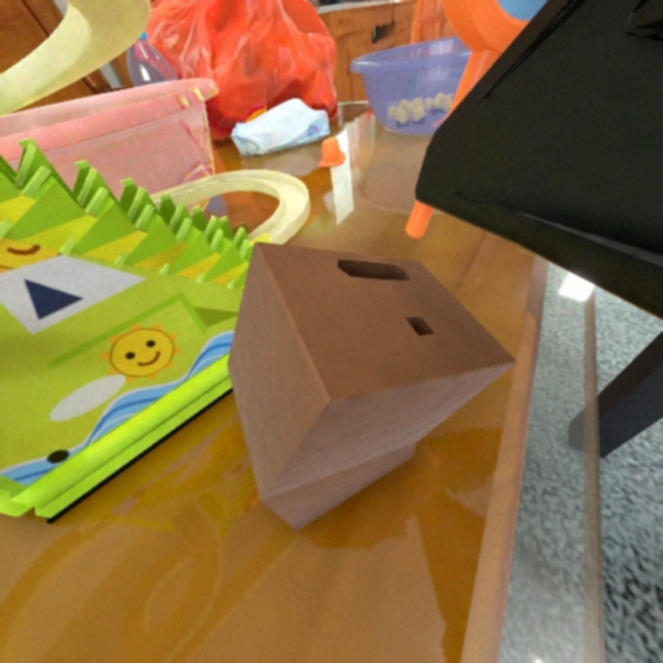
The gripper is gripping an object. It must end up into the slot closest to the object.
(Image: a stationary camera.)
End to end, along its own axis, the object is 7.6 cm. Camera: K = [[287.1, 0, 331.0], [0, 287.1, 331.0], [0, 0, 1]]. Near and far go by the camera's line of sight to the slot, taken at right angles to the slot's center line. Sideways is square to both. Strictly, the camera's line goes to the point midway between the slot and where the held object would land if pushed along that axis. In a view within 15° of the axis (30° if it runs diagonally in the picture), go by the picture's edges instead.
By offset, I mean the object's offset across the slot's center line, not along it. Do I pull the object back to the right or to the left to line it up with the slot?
left
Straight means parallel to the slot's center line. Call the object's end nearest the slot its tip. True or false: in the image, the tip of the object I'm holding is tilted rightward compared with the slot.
True
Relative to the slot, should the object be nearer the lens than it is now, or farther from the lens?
Nearer
